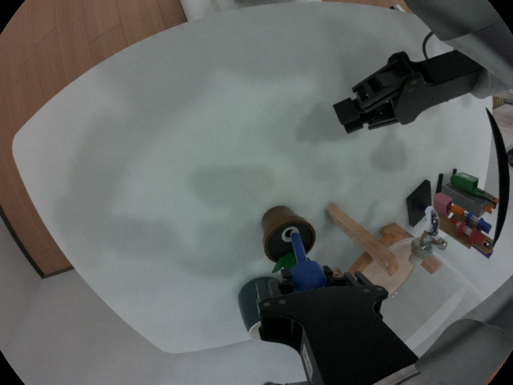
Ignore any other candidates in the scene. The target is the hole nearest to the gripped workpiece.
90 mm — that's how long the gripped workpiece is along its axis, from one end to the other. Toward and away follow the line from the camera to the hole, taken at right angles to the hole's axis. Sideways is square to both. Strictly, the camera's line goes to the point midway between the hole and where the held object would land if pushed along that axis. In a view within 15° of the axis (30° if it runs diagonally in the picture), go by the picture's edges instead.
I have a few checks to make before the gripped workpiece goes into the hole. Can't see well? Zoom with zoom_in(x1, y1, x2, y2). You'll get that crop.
zoom_in(250, 190, 350, 290)
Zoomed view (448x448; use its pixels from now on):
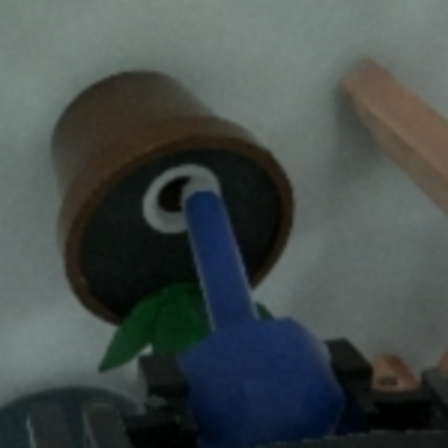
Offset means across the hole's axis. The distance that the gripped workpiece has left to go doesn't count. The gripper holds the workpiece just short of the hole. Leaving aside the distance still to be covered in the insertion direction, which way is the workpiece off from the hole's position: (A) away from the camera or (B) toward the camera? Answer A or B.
B
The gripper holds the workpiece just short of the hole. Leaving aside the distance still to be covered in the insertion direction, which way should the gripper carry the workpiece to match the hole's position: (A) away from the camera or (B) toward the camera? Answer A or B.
A
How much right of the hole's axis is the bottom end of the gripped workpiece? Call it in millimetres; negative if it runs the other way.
5.1
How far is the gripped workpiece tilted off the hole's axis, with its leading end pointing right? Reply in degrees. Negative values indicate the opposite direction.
10
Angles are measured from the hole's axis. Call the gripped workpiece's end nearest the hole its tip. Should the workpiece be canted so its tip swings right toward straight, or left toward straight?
Left
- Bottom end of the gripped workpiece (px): (198, 190)
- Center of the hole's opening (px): (181, 199)
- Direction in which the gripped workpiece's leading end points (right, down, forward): [-0.02, -0.43, 0.90]
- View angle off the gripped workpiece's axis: 38°
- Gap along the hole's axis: 3.0 mm
